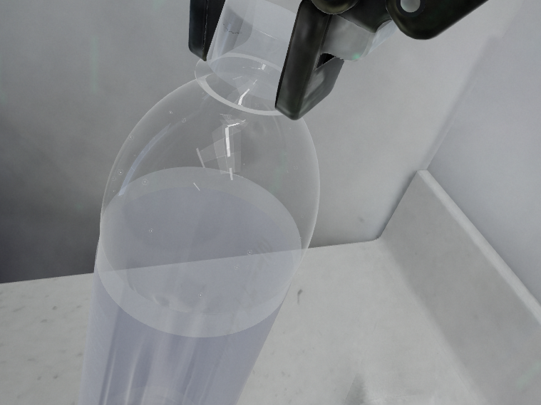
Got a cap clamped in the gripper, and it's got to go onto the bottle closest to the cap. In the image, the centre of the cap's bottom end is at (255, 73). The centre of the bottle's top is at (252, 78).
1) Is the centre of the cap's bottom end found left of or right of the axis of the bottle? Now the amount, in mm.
0 mm
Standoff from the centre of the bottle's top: 2 mm
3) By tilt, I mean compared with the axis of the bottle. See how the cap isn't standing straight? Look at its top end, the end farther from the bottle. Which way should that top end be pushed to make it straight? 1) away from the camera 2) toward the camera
2
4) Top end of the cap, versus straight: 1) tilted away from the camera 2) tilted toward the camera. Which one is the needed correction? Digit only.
2
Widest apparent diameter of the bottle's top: 114 px
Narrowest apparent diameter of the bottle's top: 50 px
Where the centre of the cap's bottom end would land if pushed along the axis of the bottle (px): (254, 77)
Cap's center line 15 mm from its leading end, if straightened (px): (269, 27)
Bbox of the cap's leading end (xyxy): [206, 47, 301, 101]
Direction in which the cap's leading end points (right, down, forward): [-0.42, 0.79, 0.45]
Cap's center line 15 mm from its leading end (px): (273, 28)
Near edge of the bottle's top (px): (244, 105)
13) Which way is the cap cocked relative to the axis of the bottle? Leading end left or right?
Left
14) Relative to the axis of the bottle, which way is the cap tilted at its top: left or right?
Right
